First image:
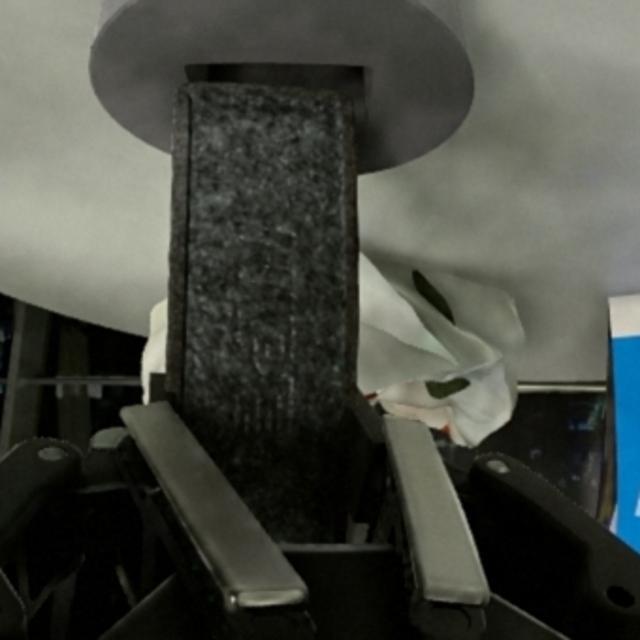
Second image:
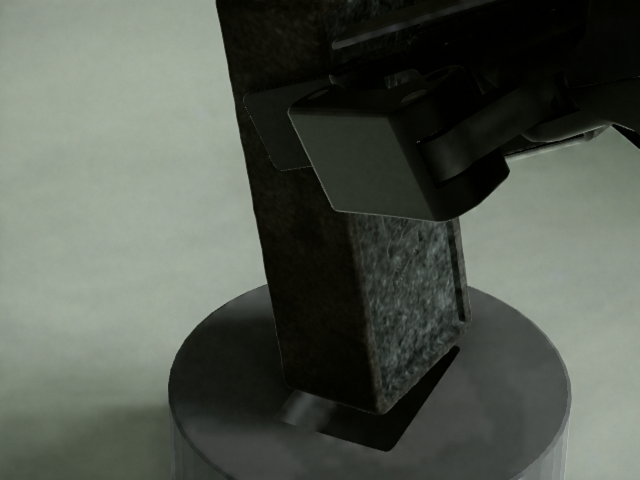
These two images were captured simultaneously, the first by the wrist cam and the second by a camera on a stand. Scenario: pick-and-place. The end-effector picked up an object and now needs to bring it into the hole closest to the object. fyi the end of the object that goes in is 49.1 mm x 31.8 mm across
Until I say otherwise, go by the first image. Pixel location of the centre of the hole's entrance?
[281, 97]
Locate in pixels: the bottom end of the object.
[259, 106]
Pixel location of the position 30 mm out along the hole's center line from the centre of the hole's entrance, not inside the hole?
[277, 188]
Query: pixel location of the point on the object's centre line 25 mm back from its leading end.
[260, 186]
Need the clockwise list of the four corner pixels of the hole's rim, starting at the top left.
[181, 64], [374, 66], [366, 131], [202, 126]
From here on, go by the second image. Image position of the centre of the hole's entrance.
[369, 382]
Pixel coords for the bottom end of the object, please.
[381, 360]
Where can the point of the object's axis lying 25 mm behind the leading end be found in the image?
[370, 286]
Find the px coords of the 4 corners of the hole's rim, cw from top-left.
[351, 316], [462, 347], [389, 453], [272, 418]
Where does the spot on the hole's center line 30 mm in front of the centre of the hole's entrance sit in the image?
[371, 294]
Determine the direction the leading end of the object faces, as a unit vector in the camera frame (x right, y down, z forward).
[0.14, 0.83, 0.54]
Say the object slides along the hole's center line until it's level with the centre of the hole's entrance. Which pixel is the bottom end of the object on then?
[381, 370]
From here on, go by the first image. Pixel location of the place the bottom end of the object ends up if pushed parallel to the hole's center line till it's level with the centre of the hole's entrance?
[259, 95]
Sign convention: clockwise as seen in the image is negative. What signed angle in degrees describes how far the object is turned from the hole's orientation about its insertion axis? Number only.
-11
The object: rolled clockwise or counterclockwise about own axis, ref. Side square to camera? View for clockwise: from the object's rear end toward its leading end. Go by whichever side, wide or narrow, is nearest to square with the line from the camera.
clockwise
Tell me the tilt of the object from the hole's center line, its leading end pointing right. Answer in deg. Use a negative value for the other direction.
-3
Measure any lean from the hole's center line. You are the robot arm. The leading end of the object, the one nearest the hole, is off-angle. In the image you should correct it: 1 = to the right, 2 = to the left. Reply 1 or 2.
1
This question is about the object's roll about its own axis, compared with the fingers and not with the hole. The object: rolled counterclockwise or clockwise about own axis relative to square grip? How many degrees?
5° counterclockwise
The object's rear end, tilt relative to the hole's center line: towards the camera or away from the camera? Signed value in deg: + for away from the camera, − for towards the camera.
8
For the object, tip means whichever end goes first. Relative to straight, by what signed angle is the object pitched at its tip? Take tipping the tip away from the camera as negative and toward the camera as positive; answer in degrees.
+8°
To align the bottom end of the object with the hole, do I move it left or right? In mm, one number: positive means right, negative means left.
6.2
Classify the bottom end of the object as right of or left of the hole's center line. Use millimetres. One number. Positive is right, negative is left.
-6.2
